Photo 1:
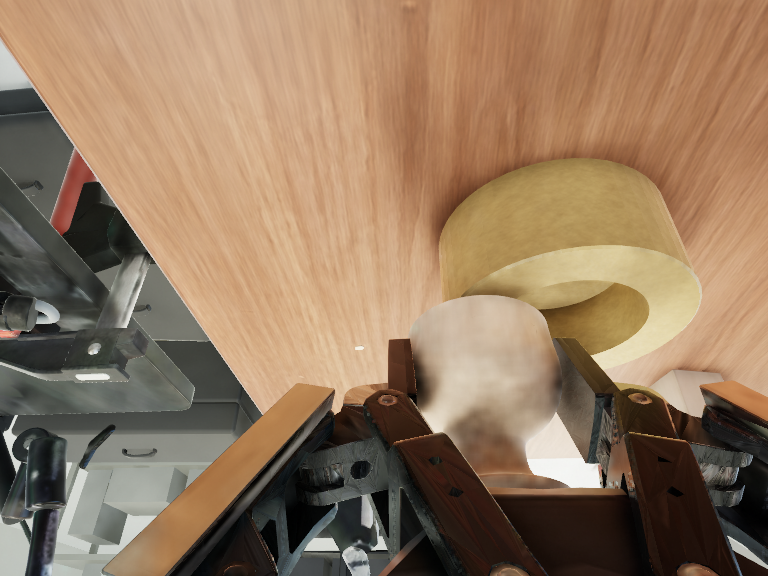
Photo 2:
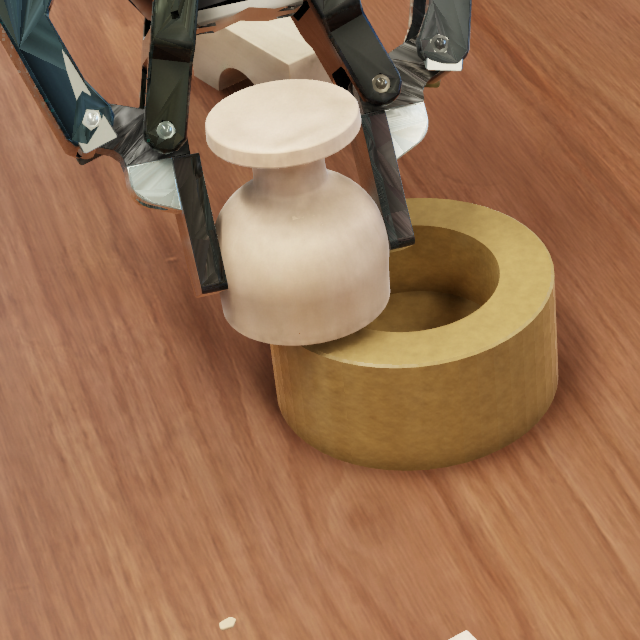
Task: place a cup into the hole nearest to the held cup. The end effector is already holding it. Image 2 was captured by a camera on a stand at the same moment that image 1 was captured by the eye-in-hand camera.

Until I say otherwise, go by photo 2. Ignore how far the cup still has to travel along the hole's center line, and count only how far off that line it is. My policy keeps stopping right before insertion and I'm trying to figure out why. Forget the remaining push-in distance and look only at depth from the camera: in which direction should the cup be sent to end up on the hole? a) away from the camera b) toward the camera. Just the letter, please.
a
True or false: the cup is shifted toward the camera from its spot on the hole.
True
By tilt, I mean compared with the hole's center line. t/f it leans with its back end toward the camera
false
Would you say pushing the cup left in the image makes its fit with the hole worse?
Yes
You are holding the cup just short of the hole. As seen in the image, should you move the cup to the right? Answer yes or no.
Yes
